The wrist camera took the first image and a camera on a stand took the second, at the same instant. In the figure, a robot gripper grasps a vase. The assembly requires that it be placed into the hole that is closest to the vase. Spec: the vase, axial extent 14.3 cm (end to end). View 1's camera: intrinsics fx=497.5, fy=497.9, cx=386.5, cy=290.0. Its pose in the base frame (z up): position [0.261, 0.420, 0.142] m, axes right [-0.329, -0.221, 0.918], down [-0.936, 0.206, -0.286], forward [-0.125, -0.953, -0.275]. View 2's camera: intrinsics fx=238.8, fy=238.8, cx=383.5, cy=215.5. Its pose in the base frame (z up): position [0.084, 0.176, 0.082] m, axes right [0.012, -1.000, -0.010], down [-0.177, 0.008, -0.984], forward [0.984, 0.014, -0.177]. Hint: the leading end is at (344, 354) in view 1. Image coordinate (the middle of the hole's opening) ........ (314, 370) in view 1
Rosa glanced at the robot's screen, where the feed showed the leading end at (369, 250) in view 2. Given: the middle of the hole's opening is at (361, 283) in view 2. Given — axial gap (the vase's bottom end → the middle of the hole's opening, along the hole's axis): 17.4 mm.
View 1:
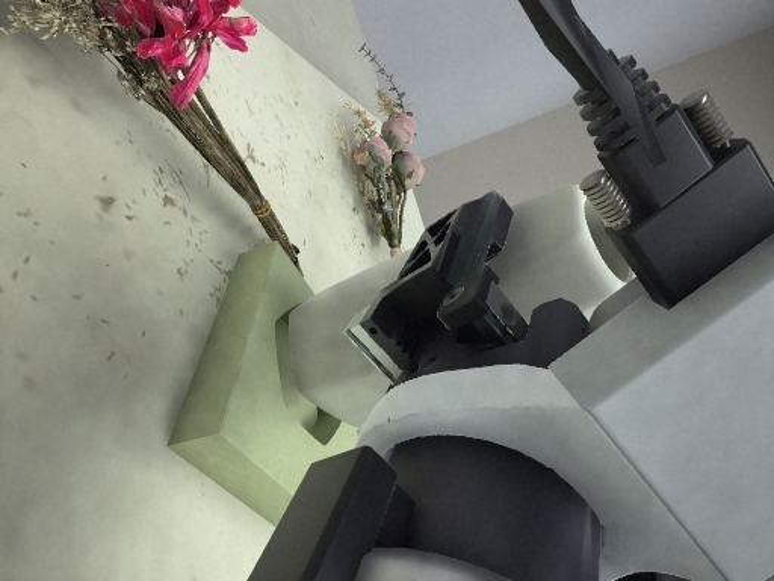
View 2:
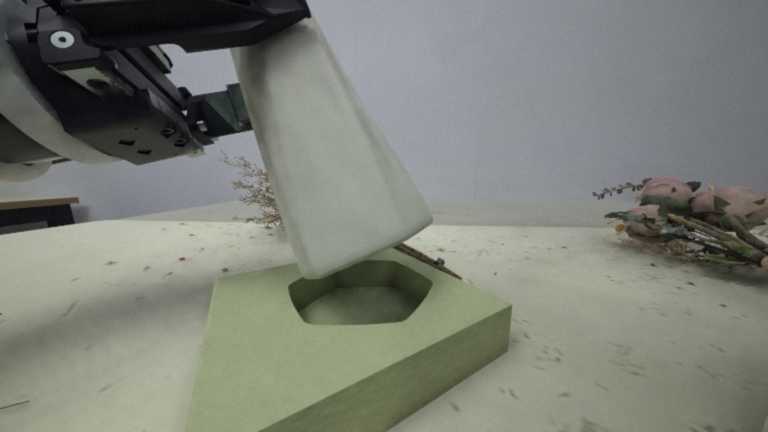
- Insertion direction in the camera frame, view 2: [0.01, 0.98, 0.18]
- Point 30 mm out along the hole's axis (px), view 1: (366, 356)

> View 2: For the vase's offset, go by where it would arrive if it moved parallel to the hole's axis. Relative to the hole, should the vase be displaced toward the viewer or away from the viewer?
Toward the viewer

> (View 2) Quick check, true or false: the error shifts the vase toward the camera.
False

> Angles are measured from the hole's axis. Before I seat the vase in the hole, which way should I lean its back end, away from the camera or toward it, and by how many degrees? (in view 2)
Toward the camera, by 14 degrees.
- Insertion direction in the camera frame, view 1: [-0.92, 0.29, 0.27]
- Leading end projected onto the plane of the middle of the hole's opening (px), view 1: (315, 362)
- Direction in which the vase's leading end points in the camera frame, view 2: [0.40, 0.91, -0.03]
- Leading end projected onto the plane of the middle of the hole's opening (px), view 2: (370, 281)
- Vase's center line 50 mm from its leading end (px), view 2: (332, 164)
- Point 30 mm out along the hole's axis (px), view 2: (359, 228)

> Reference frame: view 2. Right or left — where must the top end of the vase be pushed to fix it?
It must be pushed to the right.

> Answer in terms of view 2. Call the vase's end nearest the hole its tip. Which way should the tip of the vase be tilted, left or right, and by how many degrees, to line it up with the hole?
Left, 22 degrees
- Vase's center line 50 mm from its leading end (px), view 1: (412, 324)
